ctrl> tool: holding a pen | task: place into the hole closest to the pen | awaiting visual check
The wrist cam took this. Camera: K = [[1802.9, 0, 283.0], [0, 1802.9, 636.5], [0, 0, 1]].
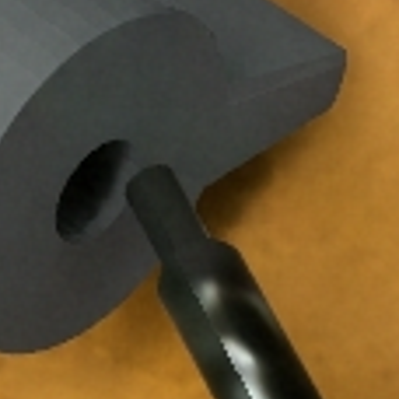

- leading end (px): [149, 184]
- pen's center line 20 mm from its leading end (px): [226, 325]
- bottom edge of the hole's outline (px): [64, 241]
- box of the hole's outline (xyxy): [55, 138, 139, 244]
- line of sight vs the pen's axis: 56 deg
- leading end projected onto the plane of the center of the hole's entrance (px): [125, 166]
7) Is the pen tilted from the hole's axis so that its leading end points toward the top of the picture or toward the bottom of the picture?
up
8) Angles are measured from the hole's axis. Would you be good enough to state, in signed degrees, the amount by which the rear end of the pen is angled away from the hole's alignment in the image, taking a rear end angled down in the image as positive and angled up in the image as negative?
+22°
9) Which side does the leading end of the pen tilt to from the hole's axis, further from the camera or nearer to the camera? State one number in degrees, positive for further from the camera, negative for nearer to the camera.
7
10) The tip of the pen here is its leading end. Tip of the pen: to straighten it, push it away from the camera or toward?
Toward
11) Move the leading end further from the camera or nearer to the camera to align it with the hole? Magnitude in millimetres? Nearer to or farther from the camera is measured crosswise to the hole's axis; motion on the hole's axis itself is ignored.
nearer, 1.8 mm
